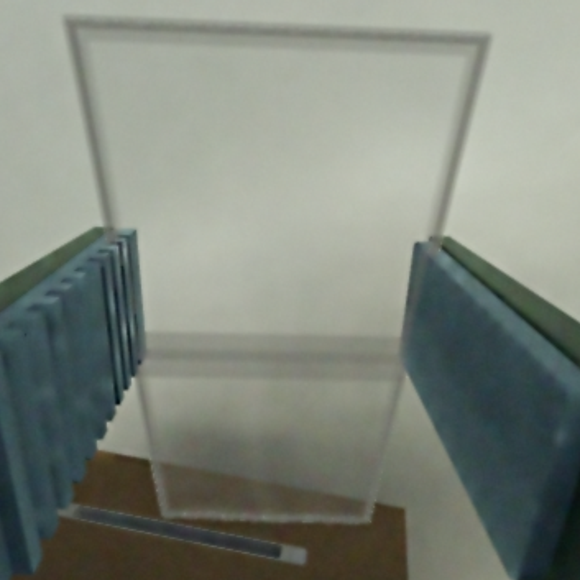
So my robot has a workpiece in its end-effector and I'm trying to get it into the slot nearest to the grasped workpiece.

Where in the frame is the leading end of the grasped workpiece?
[266, 518]

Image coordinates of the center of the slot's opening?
[175, 530]

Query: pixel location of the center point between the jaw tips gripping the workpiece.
[272, 297]

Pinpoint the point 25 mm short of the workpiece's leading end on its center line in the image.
[268, 455]

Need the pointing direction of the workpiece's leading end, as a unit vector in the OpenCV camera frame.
[-0.04, 0.83, 0.56]

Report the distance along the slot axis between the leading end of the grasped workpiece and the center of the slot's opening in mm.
1.9 mm

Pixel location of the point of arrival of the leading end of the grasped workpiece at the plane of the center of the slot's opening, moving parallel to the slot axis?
[266, 523]

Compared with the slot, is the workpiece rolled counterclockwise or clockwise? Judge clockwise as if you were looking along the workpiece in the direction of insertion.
Counterclockwise

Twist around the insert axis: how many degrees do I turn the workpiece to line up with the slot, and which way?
10°, clockwise

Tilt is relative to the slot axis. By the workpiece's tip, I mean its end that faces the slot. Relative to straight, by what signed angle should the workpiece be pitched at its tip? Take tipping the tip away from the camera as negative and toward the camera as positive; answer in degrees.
+2°

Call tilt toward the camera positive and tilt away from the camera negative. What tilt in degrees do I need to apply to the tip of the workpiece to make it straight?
+2°

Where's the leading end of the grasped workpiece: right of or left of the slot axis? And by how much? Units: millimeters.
22.0 mm right

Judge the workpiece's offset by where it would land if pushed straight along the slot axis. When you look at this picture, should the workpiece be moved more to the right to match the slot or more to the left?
left

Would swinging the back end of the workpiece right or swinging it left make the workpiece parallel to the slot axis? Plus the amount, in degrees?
1° right

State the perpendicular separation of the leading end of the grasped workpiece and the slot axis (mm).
22.0
